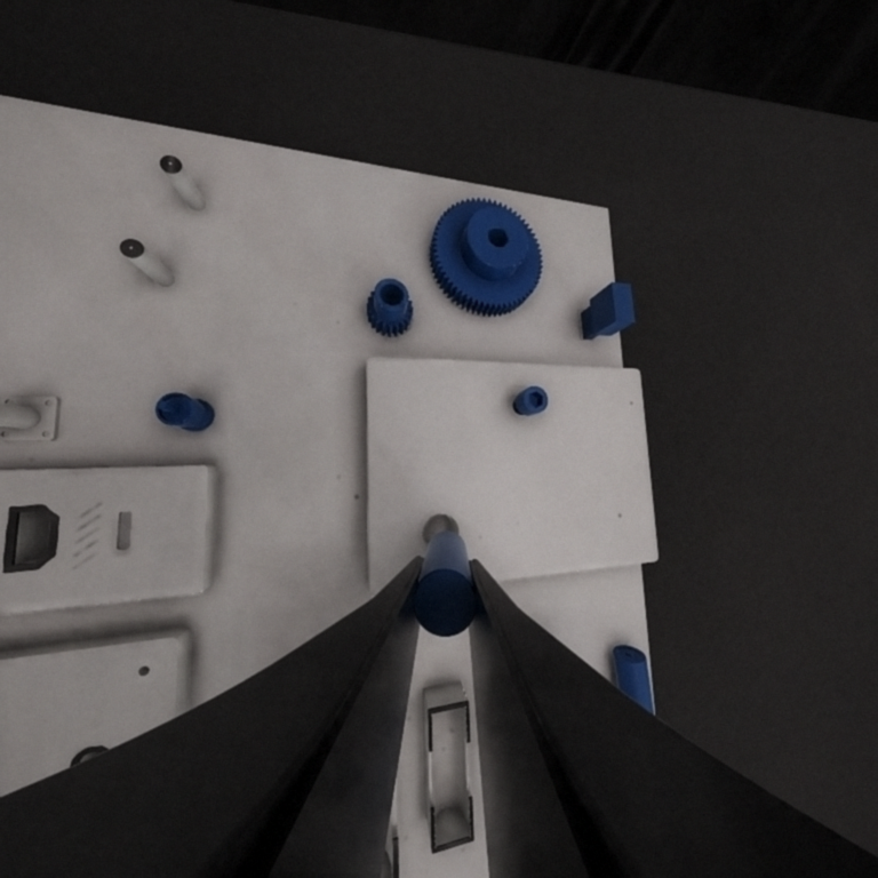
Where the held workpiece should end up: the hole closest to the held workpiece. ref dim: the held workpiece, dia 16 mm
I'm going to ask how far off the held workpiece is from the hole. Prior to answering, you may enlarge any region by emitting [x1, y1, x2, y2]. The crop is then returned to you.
[380, 480, 560, 660]
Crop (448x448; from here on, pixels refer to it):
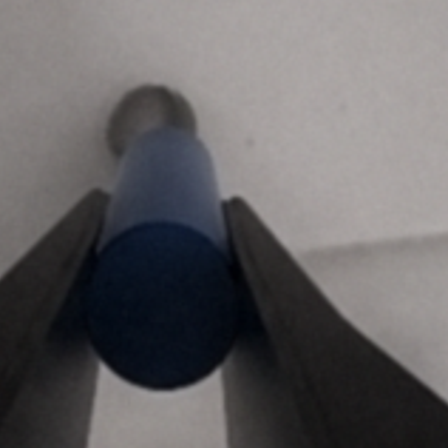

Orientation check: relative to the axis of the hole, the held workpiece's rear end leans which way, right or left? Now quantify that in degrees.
Left, 15°

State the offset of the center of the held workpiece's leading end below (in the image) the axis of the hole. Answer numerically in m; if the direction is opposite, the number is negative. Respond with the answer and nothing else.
0.0045

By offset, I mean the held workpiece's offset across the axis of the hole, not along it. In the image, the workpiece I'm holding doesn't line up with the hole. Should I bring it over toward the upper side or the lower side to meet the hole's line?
upper

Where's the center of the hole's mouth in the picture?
[152, 131]

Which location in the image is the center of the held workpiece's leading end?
[167, 175]

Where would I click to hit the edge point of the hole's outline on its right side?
[196, 129]

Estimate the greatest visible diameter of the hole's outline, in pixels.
96 px

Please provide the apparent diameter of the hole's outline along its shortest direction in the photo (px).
89 px

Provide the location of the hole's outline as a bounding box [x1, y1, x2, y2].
[107, 85, 196, 179]

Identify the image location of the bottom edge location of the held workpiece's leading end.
[167, 225]

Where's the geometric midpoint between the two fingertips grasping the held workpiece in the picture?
[160, 215]

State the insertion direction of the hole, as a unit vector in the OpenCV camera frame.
[-0.21, 0.10, 0.97]

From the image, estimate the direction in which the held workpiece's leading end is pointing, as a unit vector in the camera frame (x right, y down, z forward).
[0.04, 0.11, 0.99]

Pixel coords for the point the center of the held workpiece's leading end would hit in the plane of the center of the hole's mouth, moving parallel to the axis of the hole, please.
[151, 157]

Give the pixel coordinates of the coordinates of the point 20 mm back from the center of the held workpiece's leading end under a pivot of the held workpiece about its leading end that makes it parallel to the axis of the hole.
[201, 213]
